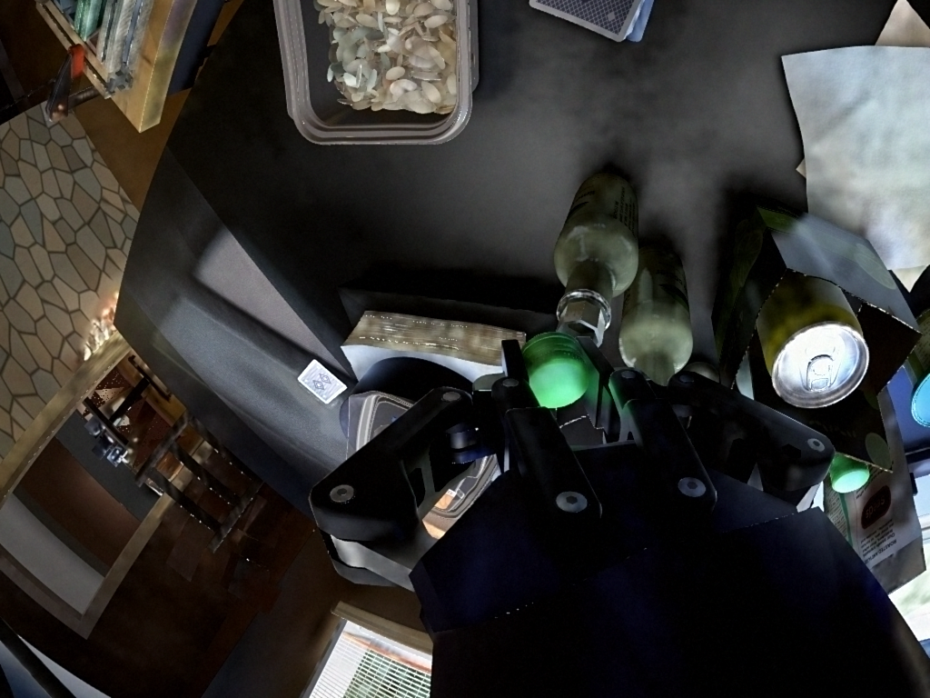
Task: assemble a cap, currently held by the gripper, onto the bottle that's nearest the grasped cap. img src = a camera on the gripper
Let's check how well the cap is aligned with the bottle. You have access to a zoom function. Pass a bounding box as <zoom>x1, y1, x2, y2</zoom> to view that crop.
<zoom>480, 250, 630, 400</zoom>
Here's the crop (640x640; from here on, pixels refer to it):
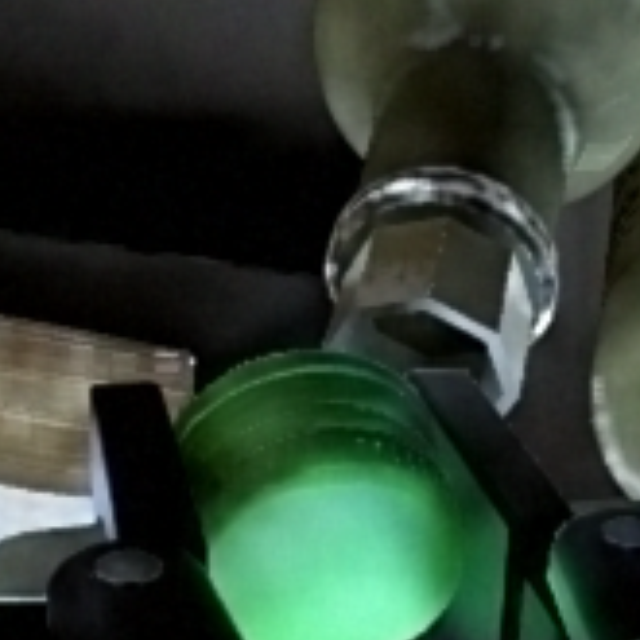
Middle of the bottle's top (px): (418, 378)
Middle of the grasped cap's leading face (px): (295, 451)
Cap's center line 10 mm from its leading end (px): (313, 524)
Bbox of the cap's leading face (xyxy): [158, 340, 429, 551]
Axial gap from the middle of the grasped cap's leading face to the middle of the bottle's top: 18.5 mm
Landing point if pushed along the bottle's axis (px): (333, 327)
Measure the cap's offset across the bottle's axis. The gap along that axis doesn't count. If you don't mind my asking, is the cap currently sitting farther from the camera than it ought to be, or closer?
closer
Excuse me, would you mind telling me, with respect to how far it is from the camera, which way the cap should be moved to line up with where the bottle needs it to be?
Farther from the camera
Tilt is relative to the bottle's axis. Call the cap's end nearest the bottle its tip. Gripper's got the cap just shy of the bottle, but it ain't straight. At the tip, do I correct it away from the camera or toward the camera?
Toward
